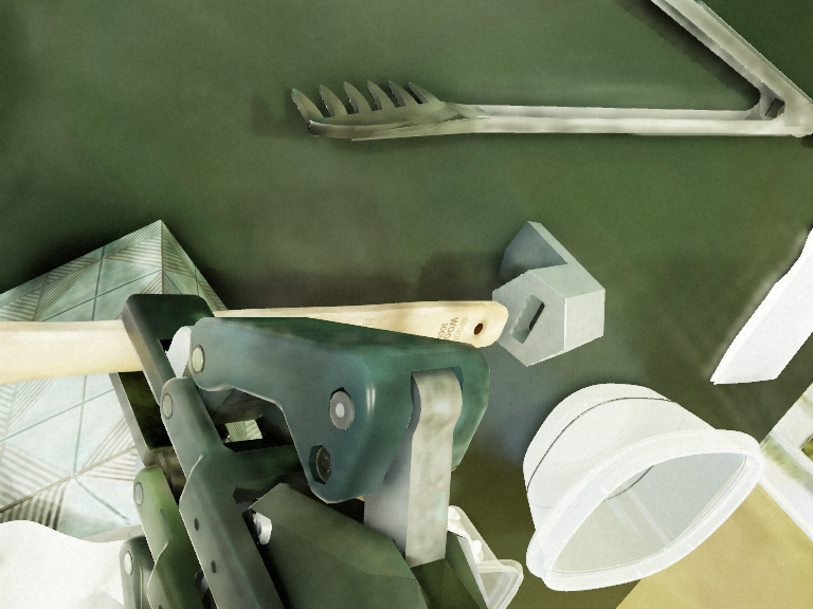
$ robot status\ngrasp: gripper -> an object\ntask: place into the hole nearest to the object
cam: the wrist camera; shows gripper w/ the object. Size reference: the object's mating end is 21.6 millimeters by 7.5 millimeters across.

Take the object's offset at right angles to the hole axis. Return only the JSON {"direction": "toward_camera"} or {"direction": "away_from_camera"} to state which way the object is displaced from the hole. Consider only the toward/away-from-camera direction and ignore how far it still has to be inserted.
{"direction": "away_from_camera"}
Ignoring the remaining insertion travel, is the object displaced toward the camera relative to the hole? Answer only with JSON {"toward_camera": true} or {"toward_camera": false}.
{"toward_camera": false}
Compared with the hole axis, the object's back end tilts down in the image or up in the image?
up
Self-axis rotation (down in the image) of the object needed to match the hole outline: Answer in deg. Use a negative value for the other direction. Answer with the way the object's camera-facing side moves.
8
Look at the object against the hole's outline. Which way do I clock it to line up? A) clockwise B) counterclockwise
A
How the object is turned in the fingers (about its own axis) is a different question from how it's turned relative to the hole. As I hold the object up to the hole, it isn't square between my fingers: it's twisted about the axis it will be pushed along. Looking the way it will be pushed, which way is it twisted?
Counterclockwise
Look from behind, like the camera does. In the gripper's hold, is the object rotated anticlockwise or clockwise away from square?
It's rotated anticlockwise by 9 degrees.
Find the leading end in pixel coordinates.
(500, 322)
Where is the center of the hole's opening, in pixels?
(526, 319)
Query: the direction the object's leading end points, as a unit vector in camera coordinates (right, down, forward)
[0.69, -0.02, 0.72]
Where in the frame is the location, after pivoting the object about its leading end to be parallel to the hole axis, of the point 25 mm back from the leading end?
(468, 331)
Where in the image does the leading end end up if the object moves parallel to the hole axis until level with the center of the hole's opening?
(502, 322)
